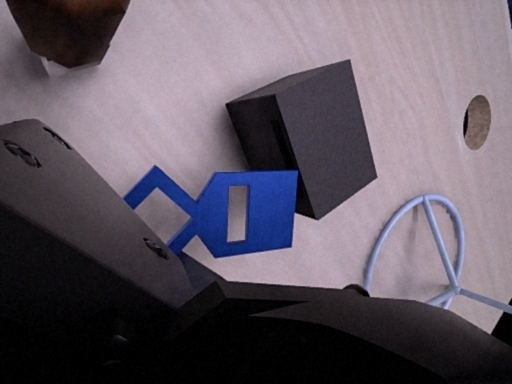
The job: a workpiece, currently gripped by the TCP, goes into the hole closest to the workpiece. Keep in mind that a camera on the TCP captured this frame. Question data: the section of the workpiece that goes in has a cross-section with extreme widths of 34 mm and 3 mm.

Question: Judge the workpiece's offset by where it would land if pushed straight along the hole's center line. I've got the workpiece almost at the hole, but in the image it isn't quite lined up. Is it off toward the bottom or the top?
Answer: bottom

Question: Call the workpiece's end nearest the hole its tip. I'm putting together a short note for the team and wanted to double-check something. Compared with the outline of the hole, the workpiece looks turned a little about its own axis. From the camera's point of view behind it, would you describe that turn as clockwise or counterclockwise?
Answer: Clockwise

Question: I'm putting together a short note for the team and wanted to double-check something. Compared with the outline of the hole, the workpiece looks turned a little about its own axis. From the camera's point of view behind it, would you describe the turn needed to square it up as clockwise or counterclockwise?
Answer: Counterclockwise

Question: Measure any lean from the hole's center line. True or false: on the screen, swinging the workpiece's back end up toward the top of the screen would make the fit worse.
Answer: True
